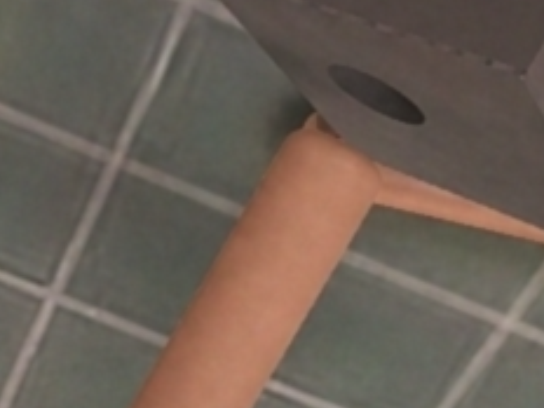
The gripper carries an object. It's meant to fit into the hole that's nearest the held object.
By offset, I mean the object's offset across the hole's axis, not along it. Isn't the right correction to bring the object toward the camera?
No
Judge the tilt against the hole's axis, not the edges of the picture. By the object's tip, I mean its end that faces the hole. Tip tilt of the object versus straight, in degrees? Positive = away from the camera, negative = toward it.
-5°
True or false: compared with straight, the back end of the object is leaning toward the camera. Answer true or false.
false
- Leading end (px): x=343, y=146
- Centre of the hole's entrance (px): x=375, y=95
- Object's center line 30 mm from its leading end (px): x=239, y=324
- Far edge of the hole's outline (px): x=368, y=107
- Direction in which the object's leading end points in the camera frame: [0.49, -0.86, -0.11]
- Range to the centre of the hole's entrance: 21.0 cm
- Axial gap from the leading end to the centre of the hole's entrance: 1.1 cm
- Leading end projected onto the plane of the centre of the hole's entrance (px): x=380, y=83
